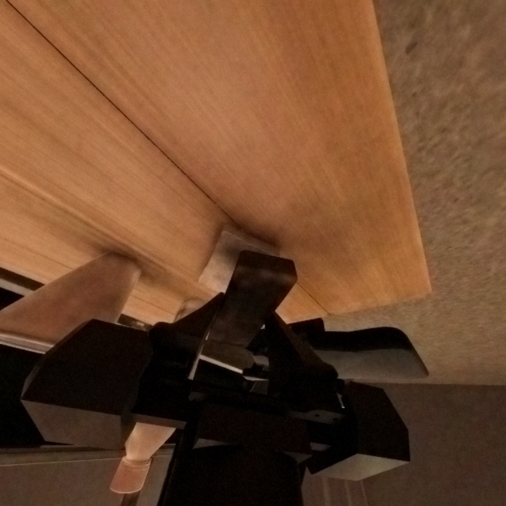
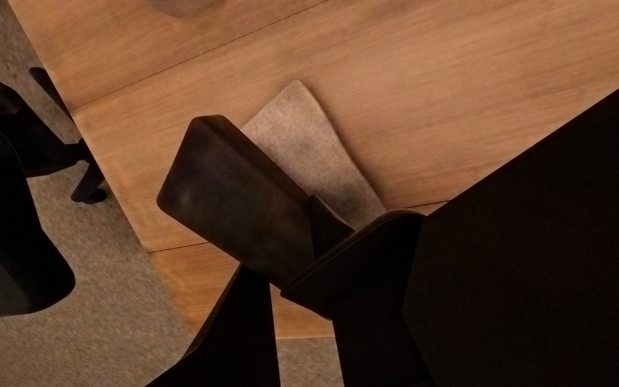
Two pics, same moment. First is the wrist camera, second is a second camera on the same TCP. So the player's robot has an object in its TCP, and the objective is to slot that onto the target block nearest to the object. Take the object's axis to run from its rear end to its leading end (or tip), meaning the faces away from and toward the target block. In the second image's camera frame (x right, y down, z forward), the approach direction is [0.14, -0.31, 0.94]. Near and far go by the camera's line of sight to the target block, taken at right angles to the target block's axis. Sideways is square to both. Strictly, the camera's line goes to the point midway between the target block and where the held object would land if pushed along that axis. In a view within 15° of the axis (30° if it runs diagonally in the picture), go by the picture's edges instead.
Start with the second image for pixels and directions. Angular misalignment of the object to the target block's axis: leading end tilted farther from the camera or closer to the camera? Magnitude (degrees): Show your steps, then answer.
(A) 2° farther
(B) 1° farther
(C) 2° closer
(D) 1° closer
Leading end at [285, 221]
20 mm back along its center line: [282, 241]
If it were straight, that would be at [276, 237]
The difference has a component of 1.1 px farther from the camera
At about 1.55 px/mm, that's 1.1 / 1.55 = 0.7 mm
Its rear end leans asin(0.7 / 20) = 2° that way, so its leading end points closer to the camera
=> C
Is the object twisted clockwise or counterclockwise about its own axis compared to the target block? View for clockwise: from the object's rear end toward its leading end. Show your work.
Across its leading end, its midline runs from [195, 148] to [350, 273]
Matched to the target block, that would run from [206, 136] to [340, 279]
So it's rolled about 8° counterclockwise
=> counterclockwise
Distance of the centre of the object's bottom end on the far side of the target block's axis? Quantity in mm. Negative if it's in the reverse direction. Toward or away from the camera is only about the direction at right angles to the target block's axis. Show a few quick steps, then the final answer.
The second image: leading end at [285, 221], target block at [306, 177]
The first image: leading end at [246, 296], target block at [232, 273]
Let g be the gap along the axis, d the offset away from the second image's camera, and s the offset to the right in the second image
s ≈ 3.5 mm
In the second image it looks 30.8 mm out along the axis: 0.28 g + 0.96 d - 0.04 s = 30.8
In the first image it looks 21.0 mm out along the axis: 0.8 g - 0.11 d - 0.59 s = 21.0
Solving: g = 32.0 mm, d = 22.9 mm
=> 22.9
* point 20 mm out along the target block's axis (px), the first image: [228, 286]
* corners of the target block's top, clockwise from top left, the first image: [221, 231], [280, 259], [238, 300], [196, 284]
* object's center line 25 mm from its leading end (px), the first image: [243, 316]
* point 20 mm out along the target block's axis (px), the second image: [302, 184]
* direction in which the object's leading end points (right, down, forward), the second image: [-0.01, -0.43, 0.90]
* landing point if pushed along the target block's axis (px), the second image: [296, 203]
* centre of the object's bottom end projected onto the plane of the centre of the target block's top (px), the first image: [249, 274]
